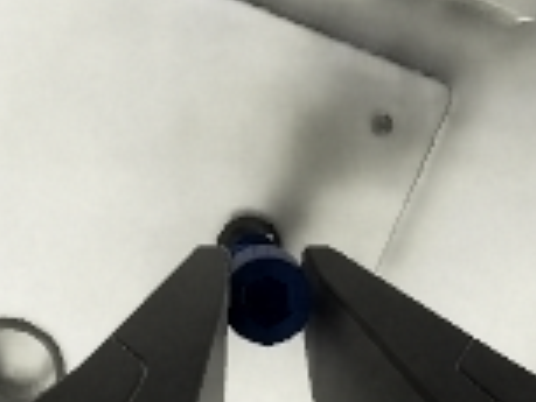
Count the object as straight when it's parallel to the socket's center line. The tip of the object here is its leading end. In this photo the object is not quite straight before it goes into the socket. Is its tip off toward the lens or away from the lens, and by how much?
Away from the lens, 5°
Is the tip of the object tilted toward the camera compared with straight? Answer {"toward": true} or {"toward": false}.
{"toward": false}
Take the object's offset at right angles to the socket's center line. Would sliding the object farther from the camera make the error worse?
Yes
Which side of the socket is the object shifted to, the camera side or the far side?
The far side, 1.1 mm.
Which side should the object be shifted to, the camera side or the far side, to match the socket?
The camera side, 1.1 mm.
